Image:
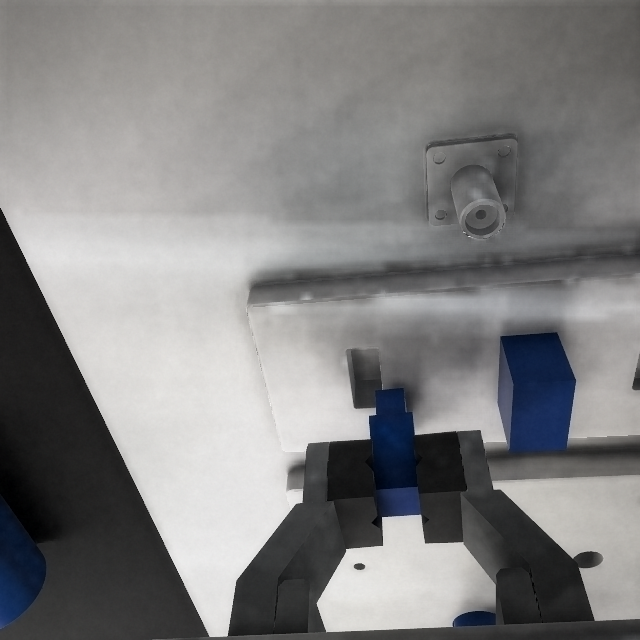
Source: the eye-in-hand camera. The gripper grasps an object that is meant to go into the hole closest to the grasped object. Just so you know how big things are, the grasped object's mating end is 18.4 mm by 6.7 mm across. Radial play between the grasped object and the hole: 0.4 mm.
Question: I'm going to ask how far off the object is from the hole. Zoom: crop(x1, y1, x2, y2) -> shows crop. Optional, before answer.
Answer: crop(260, 300, 520, 560)
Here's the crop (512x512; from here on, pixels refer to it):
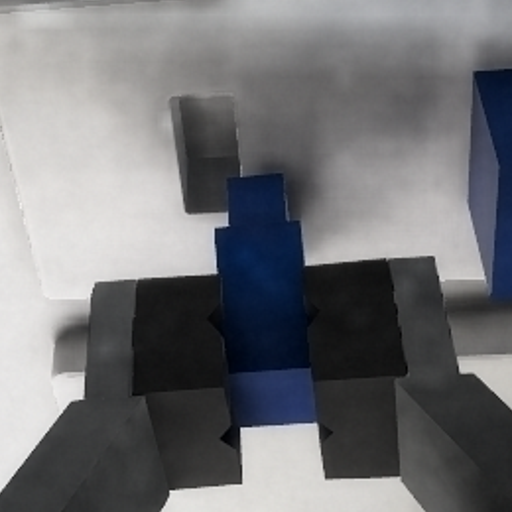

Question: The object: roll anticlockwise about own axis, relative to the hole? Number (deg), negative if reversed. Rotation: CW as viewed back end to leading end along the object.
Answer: 2

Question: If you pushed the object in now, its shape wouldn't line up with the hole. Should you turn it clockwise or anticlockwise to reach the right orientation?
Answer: Turn it clockwise.

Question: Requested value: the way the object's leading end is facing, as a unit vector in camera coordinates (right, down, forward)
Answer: [0.04, -0.61, 0.79]

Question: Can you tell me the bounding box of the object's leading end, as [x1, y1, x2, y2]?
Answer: [226, 172, 296, 280]

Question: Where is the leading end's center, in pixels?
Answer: (262, 228)

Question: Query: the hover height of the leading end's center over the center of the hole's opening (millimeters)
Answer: 2.7 mm

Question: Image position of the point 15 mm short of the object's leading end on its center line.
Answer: (268, 324)

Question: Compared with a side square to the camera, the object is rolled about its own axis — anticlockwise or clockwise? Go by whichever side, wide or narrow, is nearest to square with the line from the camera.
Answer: anticlockwise

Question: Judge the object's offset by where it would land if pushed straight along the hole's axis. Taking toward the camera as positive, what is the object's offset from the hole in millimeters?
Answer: -9.9 mm

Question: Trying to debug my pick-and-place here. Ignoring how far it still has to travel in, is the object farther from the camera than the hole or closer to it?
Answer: Farther

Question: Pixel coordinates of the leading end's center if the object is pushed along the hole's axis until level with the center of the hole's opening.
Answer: (261, 213)

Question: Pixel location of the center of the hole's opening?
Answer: (208, 156)
